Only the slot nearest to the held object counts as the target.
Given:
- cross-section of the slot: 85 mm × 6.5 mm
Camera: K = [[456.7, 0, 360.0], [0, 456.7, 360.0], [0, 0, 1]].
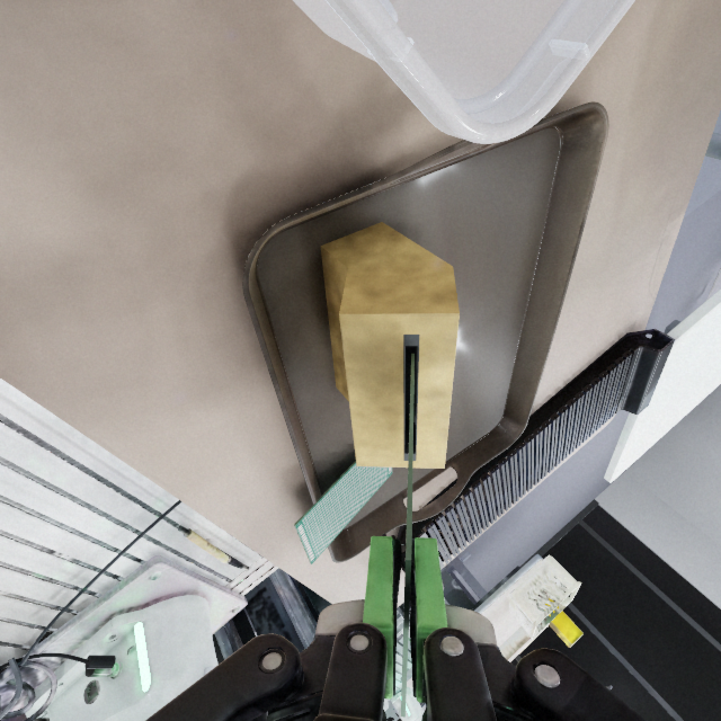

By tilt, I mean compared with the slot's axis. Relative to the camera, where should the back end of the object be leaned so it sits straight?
Away from the camera
